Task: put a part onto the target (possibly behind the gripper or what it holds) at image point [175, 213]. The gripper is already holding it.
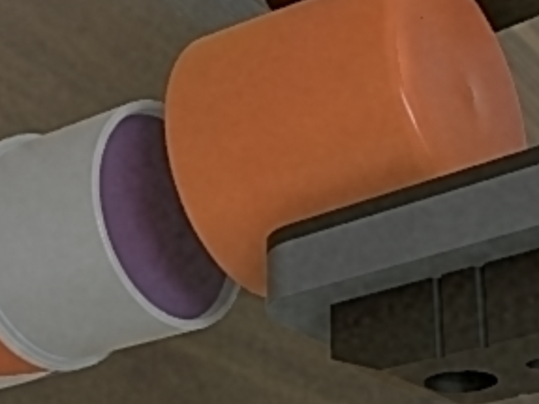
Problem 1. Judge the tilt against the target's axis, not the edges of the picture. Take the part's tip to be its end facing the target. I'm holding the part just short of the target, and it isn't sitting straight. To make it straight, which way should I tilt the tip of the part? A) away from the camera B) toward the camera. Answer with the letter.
A

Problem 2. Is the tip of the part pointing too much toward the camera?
Yes

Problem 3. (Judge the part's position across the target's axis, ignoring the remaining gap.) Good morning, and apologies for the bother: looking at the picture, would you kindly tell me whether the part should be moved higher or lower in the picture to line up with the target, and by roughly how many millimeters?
Lower, by 2 mm

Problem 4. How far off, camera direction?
1 mm too close to the camera.
